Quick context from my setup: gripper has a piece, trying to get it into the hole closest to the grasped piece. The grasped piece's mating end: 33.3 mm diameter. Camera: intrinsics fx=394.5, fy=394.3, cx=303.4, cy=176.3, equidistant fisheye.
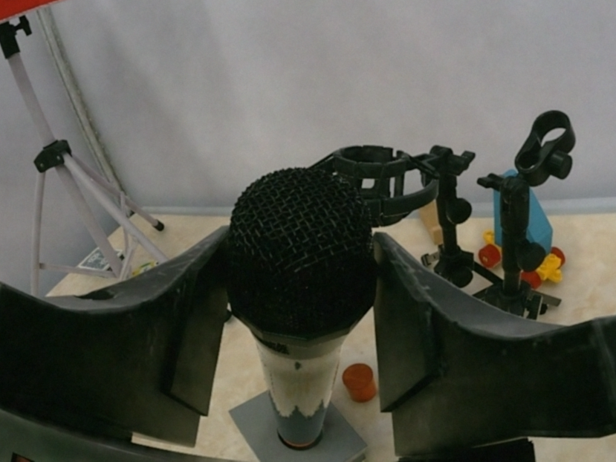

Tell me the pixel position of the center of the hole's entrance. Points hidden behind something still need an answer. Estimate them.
(300, 429)
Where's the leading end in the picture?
(299, 427)
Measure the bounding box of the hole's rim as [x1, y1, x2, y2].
[277, 408, 323, 450]
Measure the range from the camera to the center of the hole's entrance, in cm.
33.5 cm
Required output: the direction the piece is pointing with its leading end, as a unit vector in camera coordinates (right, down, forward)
[-0.01, 0.77, 0.64]
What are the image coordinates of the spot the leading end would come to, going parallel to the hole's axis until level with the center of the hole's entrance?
(299, 431)
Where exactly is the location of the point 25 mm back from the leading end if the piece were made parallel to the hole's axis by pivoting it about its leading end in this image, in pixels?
(299, 418)
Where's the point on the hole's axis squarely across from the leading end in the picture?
(300, 426)
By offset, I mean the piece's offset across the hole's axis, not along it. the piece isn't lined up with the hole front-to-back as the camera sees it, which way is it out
forward, toward the camera
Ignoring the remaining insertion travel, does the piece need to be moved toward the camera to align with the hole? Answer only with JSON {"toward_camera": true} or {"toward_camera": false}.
{"toward_camera": false}
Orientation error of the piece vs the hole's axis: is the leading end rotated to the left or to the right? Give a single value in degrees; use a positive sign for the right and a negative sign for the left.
-0.6
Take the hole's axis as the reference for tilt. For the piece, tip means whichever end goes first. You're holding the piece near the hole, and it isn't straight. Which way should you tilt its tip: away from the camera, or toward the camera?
toward
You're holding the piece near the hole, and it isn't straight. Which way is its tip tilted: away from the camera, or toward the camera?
away
